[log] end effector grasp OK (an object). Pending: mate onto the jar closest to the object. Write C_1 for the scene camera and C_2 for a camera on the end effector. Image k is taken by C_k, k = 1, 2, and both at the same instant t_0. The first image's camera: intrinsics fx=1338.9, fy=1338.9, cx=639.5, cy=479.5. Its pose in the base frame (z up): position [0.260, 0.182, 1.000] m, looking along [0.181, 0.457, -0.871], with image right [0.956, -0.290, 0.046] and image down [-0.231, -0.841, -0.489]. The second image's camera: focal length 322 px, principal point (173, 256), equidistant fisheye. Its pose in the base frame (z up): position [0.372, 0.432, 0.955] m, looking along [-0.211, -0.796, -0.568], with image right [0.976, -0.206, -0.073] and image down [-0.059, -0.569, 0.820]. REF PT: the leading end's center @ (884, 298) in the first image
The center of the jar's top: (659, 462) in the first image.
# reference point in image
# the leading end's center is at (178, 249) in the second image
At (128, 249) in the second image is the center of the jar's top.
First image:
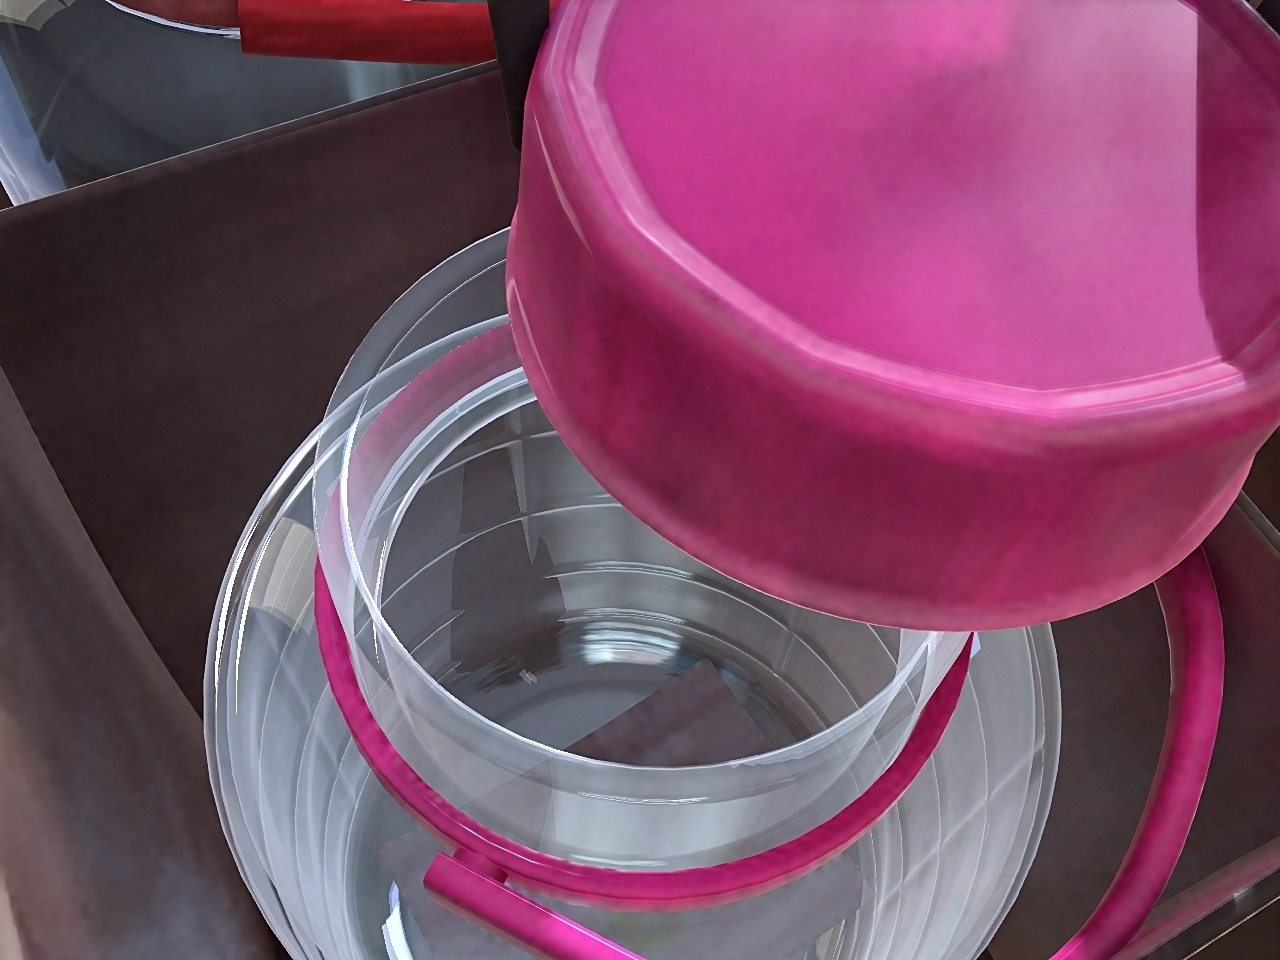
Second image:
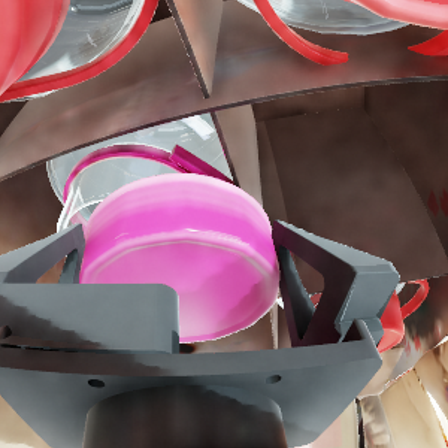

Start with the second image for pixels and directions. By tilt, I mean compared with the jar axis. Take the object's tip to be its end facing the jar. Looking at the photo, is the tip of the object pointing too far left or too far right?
It's pointing too far left.
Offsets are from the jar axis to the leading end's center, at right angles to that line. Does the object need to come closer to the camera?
No.
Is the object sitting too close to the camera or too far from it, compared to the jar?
Too close
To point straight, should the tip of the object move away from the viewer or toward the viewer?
toward
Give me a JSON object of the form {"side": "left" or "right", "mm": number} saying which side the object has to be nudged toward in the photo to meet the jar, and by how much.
{"side": "left", "mm": 31.1}
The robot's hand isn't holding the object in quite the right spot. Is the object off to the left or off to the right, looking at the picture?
It's off to the right.
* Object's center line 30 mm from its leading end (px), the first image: (946, 139)
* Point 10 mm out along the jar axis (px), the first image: (663, 425)
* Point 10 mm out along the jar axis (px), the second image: (125, 262)
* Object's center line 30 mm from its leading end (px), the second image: (179, 292)
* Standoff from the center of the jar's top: 11.3 mm
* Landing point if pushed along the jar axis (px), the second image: (179, 234)
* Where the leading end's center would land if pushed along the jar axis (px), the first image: (869, 343)
